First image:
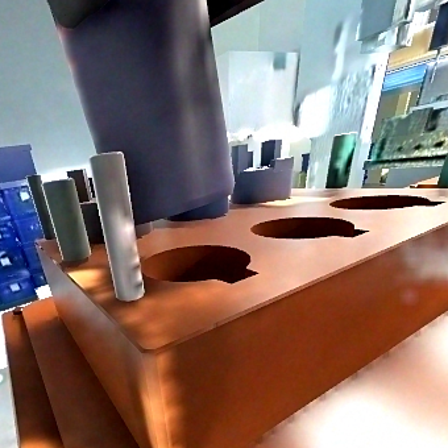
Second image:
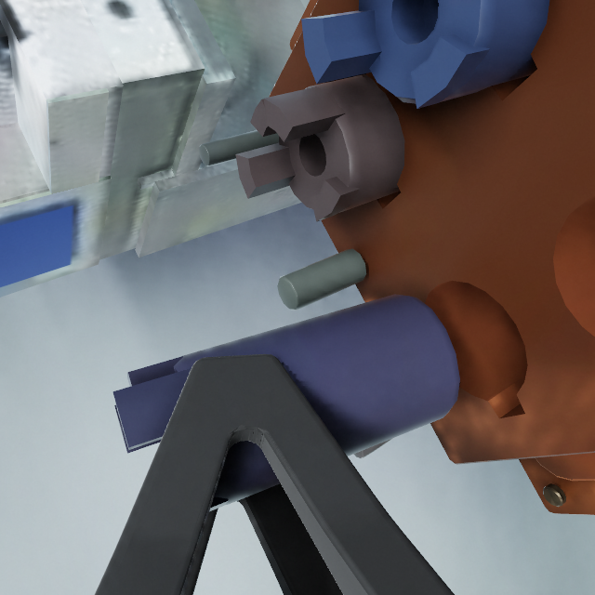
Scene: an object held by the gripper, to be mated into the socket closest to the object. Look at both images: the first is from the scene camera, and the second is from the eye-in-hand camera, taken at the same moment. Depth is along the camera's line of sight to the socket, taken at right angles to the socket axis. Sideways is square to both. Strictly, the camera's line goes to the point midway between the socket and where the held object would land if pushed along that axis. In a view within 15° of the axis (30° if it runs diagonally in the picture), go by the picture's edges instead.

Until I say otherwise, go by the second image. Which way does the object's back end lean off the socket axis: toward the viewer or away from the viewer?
away
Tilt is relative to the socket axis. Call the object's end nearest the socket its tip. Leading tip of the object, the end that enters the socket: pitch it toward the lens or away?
Away
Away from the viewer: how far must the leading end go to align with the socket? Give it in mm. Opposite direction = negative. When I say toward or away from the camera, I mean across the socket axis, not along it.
-2
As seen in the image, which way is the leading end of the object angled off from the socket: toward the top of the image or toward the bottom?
bottom
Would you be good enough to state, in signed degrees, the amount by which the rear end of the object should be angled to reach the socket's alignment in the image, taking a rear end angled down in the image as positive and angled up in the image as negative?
+9°
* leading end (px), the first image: [175, 209]
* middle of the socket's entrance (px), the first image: [198, 262]
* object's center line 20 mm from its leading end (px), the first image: [154, 118]
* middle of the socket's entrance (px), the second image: [474, 349]
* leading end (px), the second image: [417, 355]
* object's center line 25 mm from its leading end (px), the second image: [315, 390]
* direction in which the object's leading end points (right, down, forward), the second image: [0.90, -0.25, 0.36]
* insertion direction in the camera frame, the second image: [0.81, -0.35, 0.47]
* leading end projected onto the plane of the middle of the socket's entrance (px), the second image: [457, 332]
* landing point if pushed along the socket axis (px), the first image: [180, 260]
